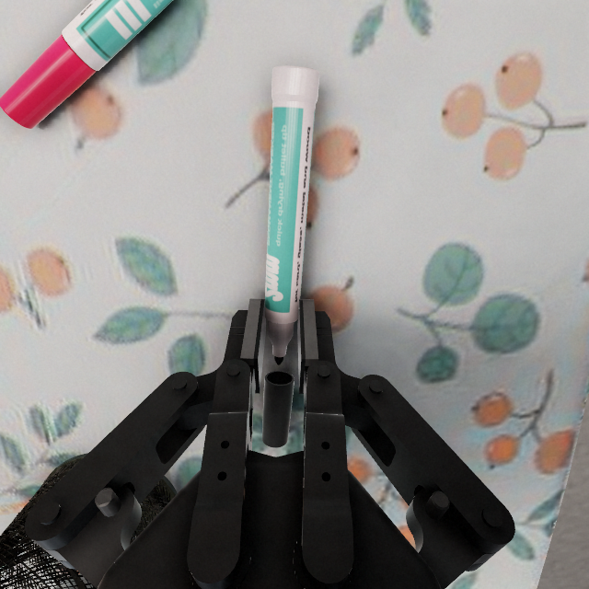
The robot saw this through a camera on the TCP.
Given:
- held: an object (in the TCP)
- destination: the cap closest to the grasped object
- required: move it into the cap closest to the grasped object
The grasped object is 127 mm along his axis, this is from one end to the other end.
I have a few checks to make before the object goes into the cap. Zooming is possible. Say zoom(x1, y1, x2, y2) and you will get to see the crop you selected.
zoom(220, 320, 330, 430)
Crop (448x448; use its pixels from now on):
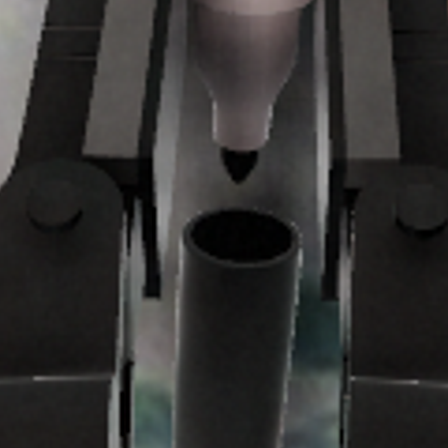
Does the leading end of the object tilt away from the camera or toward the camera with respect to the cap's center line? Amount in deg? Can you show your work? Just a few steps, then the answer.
If it were straight, the object would be seen about 62° from end-on
It's seen about 57° from end-on
Its tail end leans 62 - 57 = 5° toward the camera, so its leading end points away from the camera
Answer: Away, 5°
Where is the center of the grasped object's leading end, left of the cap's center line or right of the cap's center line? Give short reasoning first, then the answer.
Leading end at x=238, y=180, cap at x=242, y=235
Gap along the axis ≈ 8.8 mm
Pushed straight in, it lands at x=233, y=244
Its miss has a component of 7.8 px left
Scale that way ≈ 8.01 px/mm
Offset = 7.8 / 8.01 = 1.0 mm
Answer: Left
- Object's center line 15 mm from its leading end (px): x=244, y=71
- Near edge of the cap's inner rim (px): x=240, y=262
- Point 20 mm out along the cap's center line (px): x=253, y=88
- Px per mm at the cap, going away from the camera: 4.1
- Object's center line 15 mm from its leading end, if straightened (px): x=246, y=66
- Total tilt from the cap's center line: 5°
